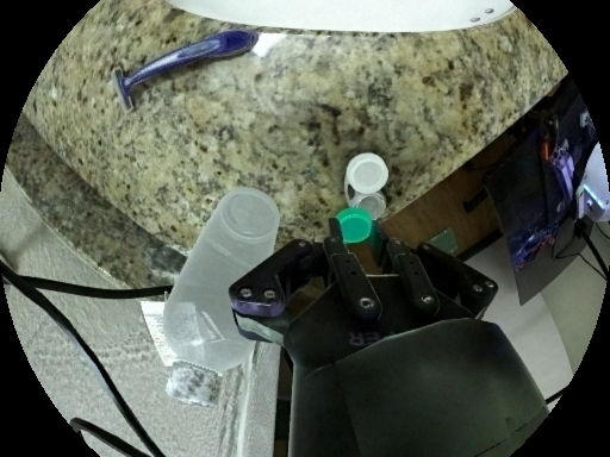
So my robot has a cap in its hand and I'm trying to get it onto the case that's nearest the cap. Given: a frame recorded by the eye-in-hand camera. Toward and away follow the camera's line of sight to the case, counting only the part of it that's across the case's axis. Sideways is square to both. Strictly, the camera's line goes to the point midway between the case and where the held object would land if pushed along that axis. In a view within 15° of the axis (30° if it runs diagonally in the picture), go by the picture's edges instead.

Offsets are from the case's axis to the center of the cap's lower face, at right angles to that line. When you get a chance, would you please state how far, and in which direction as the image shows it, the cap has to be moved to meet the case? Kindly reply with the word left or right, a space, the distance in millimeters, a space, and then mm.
right 17 mm
